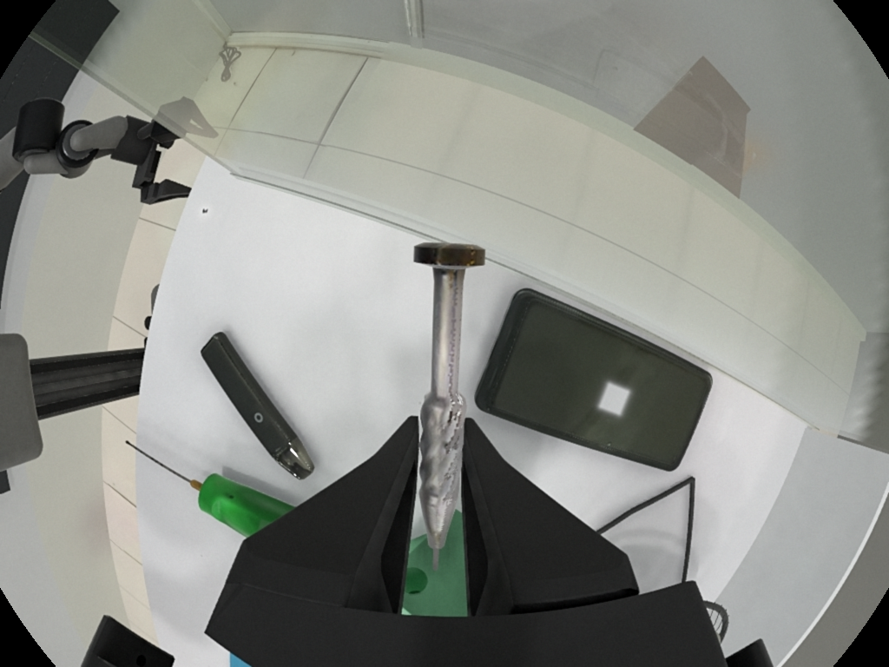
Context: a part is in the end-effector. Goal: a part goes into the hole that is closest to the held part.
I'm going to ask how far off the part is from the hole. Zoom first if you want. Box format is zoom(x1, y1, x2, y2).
zoom(380, 470, 520, 610)
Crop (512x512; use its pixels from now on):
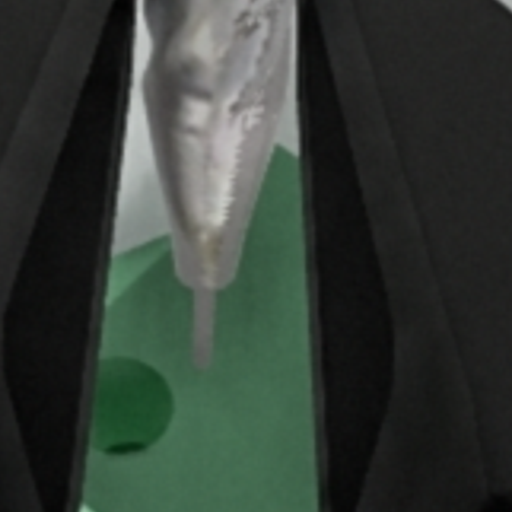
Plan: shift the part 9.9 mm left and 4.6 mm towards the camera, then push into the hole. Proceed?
Not yet. Swing the part's back end 2° left and 15° towards the camera, pivoting on its leading end. Then make that move, and push it straight in.
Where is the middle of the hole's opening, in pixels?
(118, 405)
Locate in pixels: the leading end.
(201, 362)
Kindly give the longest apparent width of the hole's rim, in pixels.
112
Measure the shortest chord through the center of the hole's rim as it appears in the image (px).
97
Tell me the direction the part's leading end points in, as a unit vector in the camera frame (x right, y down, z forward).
[-0.04, 0.96, 0.28]
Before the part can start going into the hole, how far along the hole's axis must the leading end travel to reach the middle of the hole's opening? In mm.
1.1 mm
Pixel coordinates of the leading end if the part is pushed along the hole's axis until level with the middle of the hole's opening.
(201, 365)
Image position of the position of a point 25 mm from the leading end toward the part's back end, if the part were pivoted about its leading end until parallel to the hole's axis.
(202, 280)
